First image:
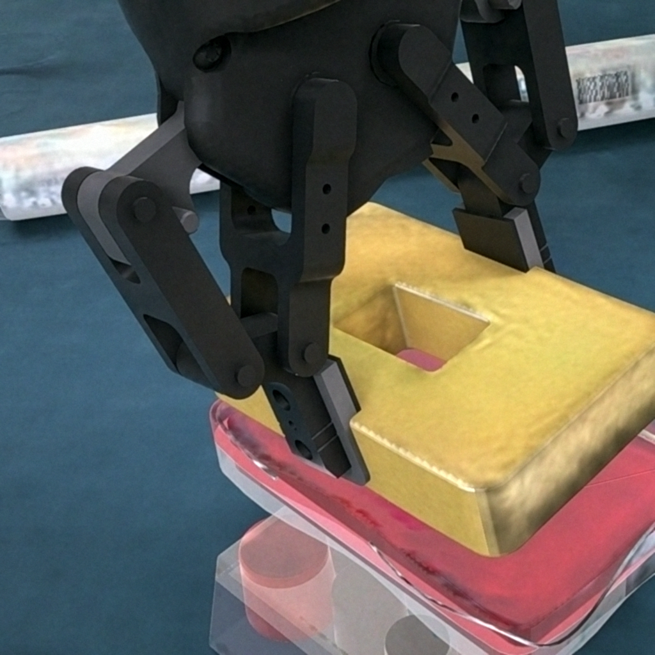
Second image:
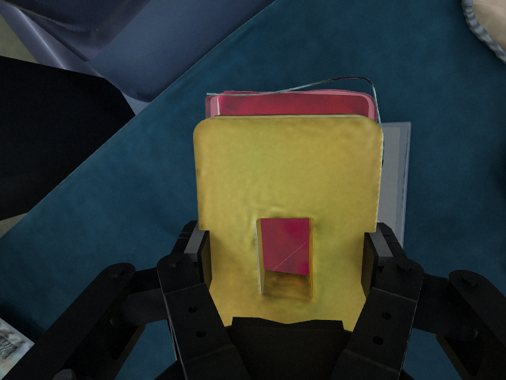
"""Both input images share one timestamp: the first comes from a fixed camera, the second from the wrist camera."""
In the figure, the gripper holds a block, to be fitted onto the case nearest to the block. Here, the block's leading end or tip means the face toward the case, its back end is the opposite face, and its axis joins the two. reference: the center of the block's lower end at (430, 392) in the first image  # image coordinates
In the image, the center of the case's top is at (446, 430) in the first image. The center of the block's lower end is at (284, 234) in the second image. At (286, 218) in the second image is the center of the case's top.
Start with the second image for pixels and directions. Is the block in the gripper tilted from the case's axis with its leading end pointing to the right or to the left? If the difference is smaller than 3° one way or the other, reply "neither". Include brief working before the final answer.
Leading end at (284, 234)
20 mm back along its center line: (285, 253)
If it were straight, that would be at (280, 249)
The difference has a component of 5.5 px to the right
At about 2.37 px/mm, that's 5.5 / 2.37 = 2.3 mm
Its back end leans asin(2.3 / 20) = 7° that way, so its leading end points to the left
=> Left

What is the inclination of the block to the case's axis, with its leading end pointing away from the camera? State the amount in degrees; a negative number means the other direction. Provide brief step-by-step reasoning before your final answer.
Leading end at (284, 234)
20 mm back along its center line: (285, 253)
If it were straight, that would be at (280, 249)
The difference has a component of 2.6 px further from the camera
At about 2.21 px/mm, that's 2.6 / 2.21 = 1.2 mm
Its back end leans asin(1.2 / 20) = 3° that way, so its leading end points nearer to the camera
=> -3

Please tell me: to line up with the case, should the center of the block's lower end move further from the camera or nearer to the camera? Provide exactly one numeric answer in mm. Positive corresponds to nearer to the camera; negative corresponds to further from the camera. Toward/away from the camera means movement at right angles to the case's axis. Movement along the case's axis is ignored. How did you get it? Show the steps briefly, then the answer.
The second image: leading end at (284, 234), case at (286, 218)
The first image: leading end at (430, 392), case at (446, 430)
Let g be the gap along the axis, d the offset away from the second image's camera, and s the offset to the right in the second image
s ≈ 1.3 mm
In the second image it looks 7.9 mm out along the axis: 0.28 g + 0.96 d - 0.01 s = 7.9
In the first image it looks 10.4 mm out along the axis: 0.73 g + 0.59 d - 0.33 s = 10.4
Solving: g = 10.7 mm, d = 5.1 mm
=> 5.1

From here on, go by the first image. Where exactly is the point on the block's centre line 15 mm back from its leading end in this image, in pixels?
(420, 351)

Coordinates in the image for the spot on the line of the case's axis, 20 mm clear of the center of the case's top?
(443, 375)

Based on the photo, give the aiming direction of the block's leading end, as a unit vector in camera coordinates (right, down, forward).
[0.23, 0.76, 0.61]

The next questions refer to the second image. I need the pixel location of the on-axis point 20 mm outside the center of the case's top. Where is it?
(283, 230)

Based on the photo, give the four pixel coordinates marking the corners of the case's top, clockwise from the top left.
(203, 91), (380, 86), (366, 339), (212, 324)

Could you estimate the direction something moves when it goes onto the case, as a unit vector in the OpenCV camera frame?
[0.18, -0.19, 0.97]

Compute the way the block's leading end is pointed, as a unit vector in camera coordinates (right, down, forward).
[0.08, -0.27, 0.96]

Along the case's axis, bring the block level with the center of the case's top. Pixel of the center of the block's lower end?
(286, 228)

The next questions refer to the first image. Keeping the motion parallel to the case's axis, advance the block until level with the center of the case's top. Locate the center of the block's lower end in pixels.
(432, 421)
